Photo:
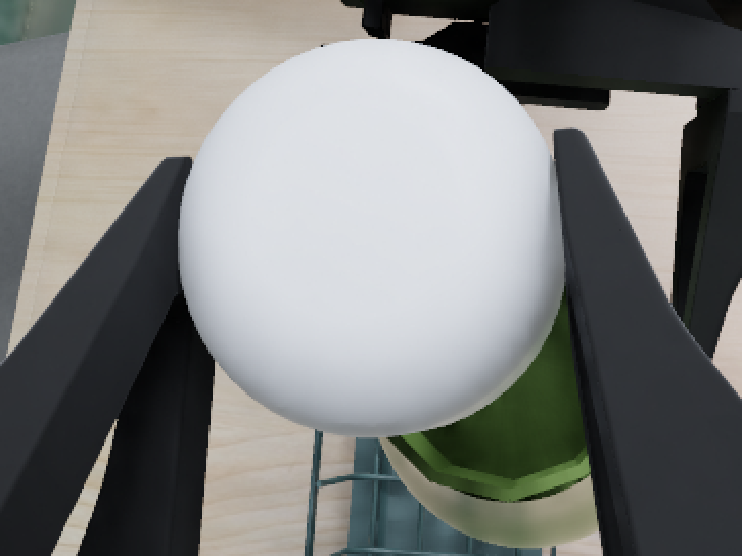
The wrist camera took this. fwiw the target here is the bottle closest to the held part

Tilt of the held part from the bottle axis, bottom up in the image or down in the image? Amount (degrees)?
Up, 1°

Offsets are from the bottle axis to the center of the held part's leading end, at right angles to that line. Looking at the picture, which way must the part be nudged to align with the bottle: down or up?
Down

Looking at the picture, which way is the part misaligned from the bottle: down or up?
Up
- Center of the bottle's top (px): (499, 339)
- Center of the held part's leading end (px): (396, 250)
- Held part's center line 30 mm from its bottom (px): (357, 212)
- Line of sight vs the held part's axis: 11°

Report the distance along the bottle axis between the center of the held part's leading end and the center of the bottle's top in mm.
Can't tell exactly from nearly end-on: roughly 0 to 7 mm. A side view would settle it.
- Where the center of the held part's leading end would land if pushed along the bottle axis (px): (401, 255)
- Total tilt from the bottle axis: 1°
